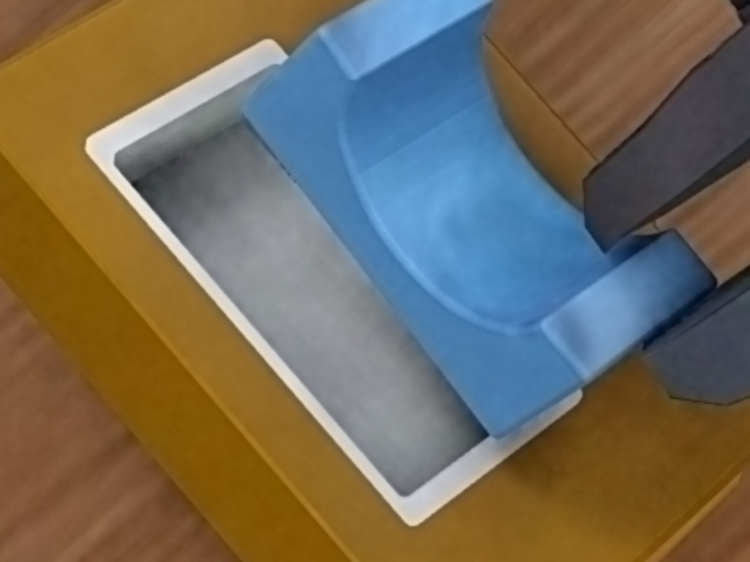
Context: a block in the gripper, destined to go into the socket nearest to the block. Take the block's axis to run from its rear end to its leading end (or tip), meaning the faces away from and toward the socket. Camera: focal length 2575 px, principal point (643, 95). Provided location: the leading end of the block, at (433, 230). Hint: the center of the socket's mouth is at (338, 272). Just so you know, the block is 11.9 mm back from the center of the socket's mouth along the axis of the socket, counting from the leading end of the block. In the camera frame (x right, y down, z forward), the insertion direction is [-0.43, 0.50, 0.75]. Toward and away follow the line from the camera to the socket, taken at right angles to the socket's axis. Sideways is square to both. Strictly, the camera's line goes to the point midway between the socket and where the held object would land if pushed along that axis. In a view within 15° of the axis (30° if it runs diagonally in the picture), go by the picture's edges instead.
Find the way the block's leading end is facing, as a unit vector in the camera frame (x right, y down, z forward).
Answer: [-0.49, 0.41, 0.77]
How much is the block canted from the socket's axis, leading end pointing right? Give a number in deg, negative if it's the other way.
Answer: -6
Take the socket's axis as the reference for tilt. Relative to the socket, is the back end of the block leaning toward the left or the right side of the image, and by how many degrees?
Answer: Toward the right side, 6 degrees
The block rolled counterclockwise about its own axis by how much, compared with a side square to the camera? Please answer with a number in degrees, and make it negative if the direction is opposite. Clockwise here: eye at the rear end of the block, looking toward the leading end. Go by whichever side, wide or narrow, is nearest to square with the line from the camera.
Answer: -4
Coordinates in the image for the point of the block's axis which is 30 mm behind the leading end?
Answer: (524, 152)
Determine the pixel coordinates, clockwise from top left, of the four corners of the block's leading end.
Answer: (235, 109), (372, 21), (623, 346), (497, 450)
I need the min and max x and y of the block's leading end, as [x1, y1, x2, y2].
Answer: [235, 21, 623, 450]
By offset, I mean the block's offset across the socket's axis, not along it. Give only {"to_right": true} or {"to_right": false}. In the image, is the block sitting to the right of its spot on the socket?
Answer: {"to_right": true}
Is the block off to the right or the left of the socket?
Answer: It's off to the right.
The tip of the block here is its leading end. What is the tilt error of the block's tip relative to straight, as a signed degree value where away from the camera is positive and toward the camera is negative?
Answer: +3°
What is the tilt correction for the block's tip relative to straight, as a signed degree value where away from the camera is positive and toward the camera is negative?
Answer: -3°
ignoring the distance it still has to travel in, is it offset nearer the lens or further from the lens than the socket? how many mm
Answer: further from the lens, 8 mm
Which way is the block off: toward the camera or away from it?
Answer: Away from the camera, 8 mm.
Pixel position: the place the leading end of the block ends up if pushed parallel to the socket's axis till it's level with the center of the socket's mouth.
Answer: (404, 266)
